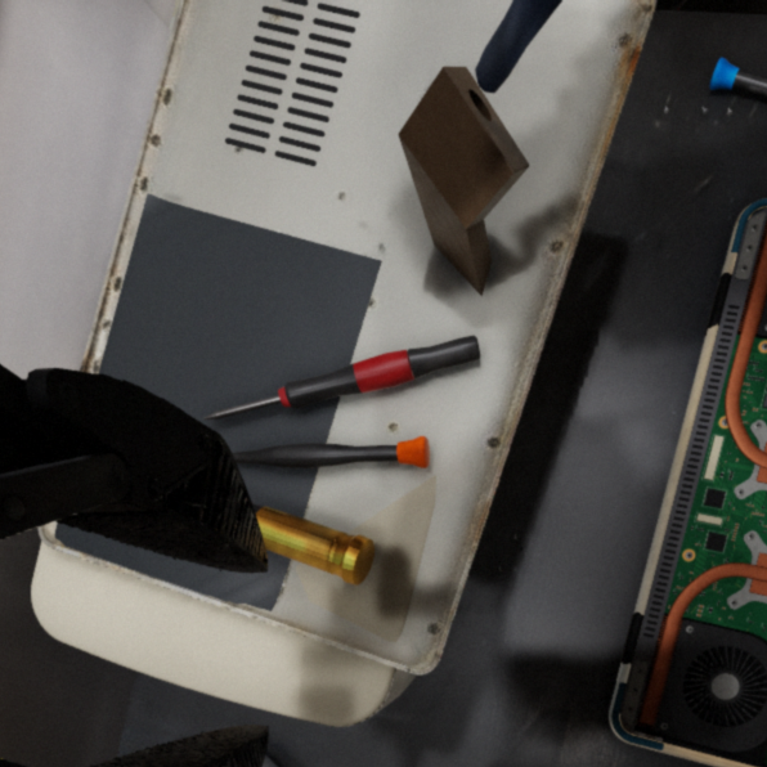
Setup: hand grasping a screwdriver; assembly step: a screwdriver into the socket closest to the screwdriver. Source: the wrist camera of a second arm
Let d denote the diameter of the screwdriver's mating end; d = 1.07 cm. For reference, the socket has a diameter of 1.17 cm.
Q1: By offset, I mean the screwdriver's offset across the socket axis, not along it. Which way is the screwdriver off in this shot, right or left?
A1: It's off to the left.

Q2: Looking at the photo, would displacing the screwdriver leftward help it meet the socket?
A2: No

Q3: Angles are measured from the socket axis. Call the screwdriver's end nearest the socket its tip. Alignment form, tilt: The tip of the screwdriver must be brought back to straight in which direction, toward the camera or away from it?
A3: The tip must be brought back 4° toward the camera.

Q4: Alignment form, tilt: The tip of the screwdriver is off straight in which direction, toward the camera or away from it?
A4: The tip is off straight by 4° away from the camera.

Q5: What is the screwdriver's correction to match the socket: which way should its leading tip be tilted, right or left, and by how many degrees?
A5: Left, 4 degrees

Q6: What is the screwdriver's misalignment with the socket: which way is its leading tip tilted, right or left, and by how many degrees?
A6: Right, 4 degrees

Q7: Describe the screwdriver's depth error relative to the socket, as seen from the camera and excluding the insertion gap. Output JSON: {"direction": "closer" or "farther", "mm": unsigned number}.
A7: {"direction": "closer", "mm": 7}
